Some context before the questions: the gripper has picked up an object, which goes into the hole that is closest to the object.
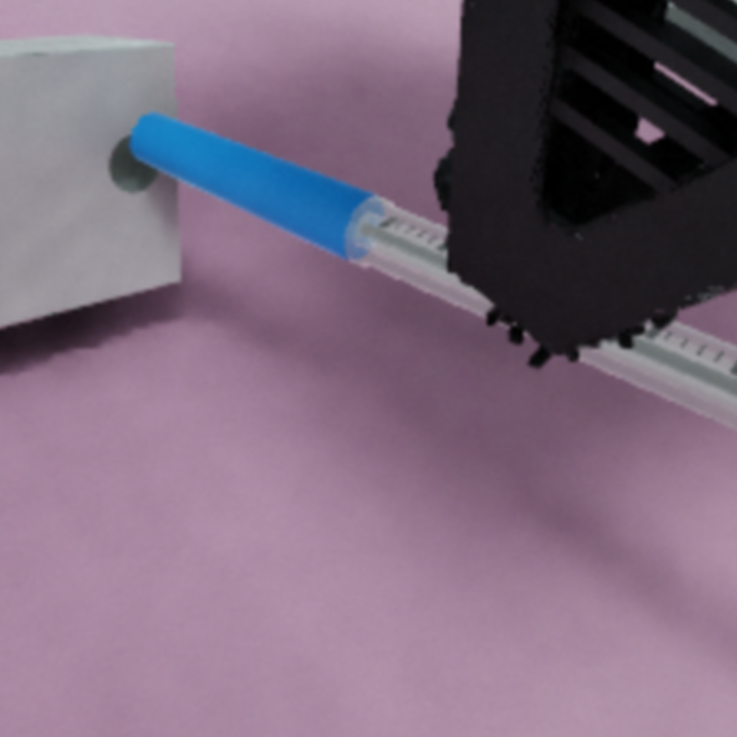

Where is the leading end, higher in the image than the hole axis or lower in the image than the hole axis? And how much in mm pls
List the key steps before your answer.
Leading end at [146, 135], hole at [135, 163]
Gap along the axis ≈ 2.4 mm
Pushed straight in, it lands at [137, 133]
Its miss has a component of 29.8 px toward the top of the picture
Scale that way ≈ 6.42 px/mm
Offset = 29.8 / 6.42 = 4.6 mm
Final answer: Higher, 4.6 mm

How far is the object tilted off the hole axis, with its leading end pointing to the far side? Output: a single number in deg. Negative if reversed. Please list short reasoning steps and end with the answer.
If it were straight, the object would be seen about 33° from end-on
It's seen about 47° from end-on
Its back end leans 47 - 33 = 14° to the far side, so its leading end points to the near side
Final answer: -14

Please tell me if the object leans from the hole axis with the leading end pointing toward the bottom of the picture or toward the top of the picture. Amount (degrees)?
Up, 6°

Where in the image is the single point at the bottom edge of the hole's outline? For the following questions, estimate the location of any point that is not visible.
[127, 192]

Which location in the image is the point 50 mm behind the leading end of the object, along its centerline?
[425, 255]

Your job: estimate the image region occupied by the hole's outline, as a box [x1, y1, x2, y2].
[108, 133, 160, 193]
